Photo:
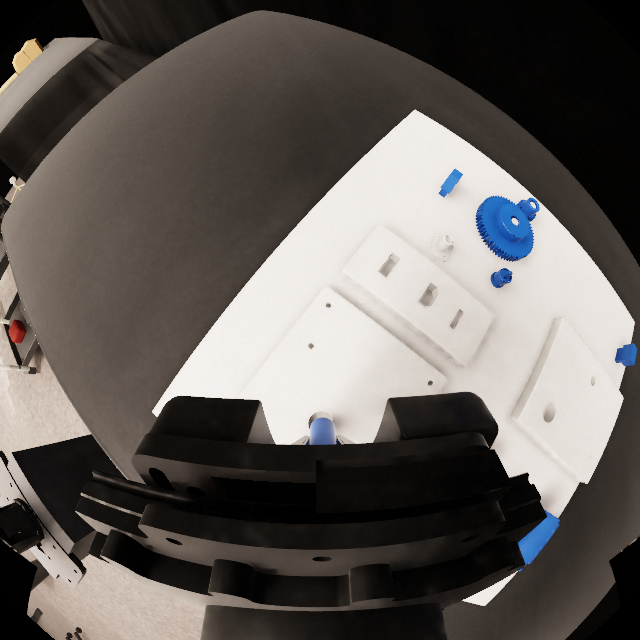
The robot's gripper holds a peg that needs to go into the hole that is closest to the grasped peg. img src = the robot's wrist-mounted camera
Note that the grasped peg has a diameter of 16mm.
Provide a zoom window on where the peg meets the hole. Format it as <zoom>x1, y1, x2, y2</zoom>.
<zoom>280, 360, 380, 460</zoom>
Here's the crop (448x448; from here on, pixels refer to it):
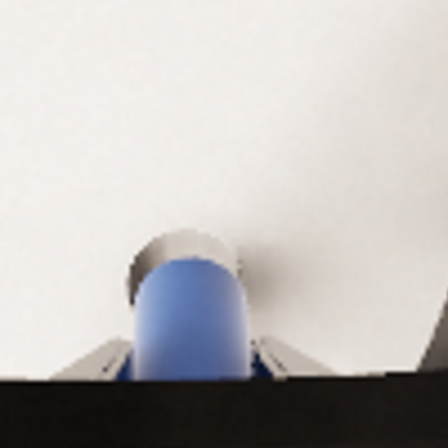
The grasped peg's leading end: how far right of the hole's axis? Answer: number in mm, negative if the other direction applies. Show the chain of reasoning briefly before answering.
Leading end at x=190, y=304, hole at x=185, y=286
Gap along the axis ≈ 5.4 mm
Pushed straight in, it lands at x=190, y=296
Its miss has a component of 4.6 px right
Scale that way ≈ 6.73 px/mm
Offset = 4.6 / 6.73 = 0.7 mm
=> 0.7
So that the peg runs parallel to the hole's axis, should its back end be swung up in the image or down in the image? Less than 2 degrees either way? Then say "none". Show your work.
Leading end at x=190, y=304
20 mm back along its center line: x=192, y=373
If it were straight, that would be at x=194, y=336
The difference has a component of 37.7 px down in the image
At about 7.25 px/mm, that's 37.7 / 7.25 = 5.2 mm
Its back end leans asin(5.2 / 20) = 15° that way, so its leading end points up in the image
=> Up
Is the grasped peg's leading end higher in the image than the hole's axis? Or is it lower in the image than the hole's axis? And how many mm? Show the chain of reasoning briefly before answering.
Leading end at x=190, y=304, hole at x=185, y=286
Gap along the axis ≈ 5.4 mm
Pushed straight in, it lands at x=190, y=296
Its miss has a component of 10.8 px down in the image
Scale that way ≈ 6.45 px/mm
Offset = 10.8 / 6.45 = 1.7 mm
=> 1.7 mm lower
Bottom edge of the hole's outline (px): x=185, y=341
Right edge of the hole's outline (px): x=243, y=285
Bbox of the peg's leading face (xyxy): [135, 255, 246, 351]
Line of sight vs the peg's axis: 27 degrees
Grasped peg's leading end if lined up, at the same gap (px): x=186, y=293
